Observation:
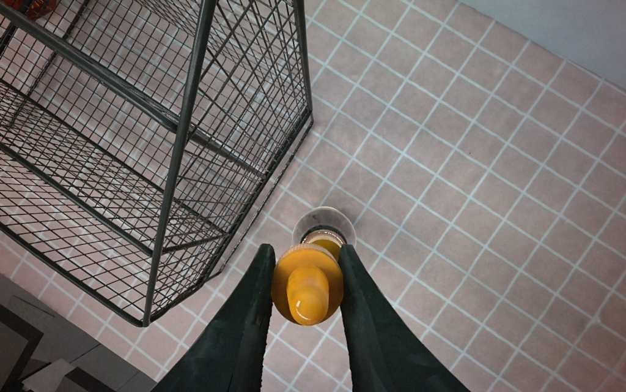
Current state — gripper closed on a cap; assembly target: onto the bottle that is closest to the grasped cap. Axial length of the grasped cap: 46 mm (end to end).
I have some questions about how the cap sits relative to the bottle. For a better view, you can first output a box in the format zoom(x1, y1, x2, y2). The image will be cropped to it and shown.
zoom(240, 230, 400, 390)
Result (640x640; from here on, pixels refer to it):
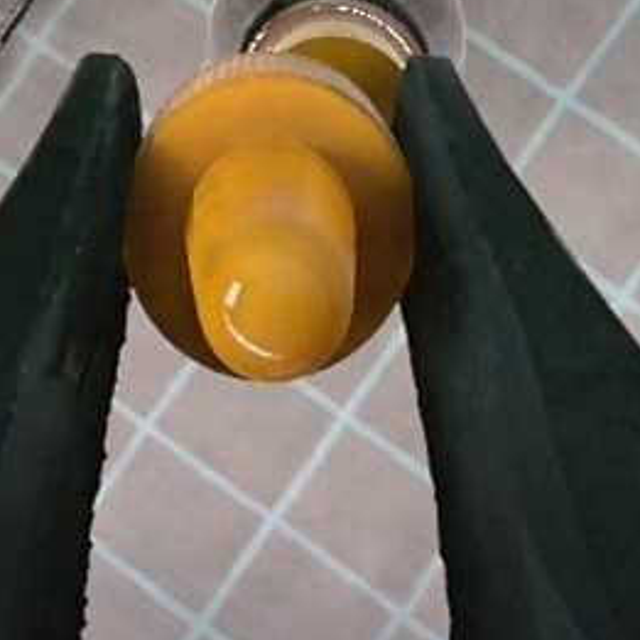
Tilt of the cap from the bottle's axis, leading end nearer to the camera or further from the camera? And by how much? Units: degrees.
Further, 8°
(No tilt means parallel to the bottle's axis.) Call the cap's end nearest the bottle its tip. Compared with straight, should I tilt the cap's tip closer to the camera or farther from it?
Closer to the camera.
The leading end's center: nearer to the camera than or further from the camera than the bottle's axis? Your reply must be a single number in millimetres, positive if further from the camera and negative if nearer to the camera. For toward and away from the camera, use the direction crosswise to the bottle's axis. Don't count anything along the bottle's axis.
3.0
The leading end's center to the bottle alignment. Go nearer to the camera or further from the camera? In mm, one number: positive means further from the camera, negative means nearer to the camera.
-3.0
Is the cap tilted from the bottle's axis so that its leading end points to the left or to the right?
Left
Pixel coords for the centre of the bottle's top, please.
[332, 125]
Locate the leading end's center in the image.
[267, 184]
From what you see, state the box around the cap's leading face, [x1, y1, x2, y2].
[135, 51, 397, 324]
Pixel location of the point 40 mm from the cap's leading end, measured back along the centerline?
[272, 293]
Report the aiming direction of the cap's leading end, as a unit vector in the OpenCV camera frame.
[-0.04, 0.14, 0.99]
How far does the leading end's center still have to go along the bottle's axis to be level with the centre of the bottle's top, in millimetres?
Can't tell exactly from nearly end-on: about 17 to 32 mm. A look from the side would settle it.
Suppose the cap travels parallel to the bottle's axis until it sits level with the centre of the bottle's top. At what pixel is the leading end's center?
[278, 137]
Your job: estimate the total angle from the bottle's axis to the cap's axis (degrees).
9°
